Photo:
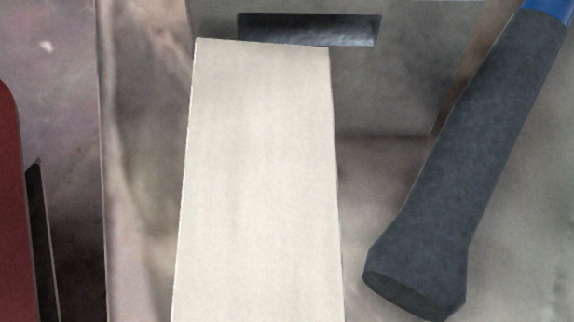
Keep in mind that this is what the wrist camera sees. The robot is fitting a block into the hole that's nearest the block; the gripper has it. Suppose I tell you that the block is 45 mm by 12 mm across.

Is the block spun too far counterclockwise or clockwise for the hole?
Clockwise
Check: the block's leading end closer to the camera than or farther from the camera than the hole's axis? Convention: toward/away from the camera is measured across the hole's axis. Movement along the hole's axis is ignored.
Farther
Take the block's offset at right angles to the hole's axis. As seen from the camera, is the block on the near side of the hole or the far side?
far
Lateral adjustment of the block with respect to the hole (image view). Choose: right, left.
Right
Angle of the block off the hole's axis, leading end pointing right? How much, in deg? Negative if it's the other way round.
0
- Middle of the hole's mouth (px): (308, 30)
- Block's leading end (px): (261, 53)
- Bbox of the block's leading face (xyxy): [195, 36, 329, 69]
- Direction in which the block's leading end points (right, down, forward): [-0.01, -0.86, 0.52]
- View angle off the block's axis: 48°
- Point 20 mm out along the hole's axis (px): (310, 75)
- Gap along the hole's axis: 5.4 mm
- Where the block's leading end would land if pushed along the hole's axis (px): (262, 41)
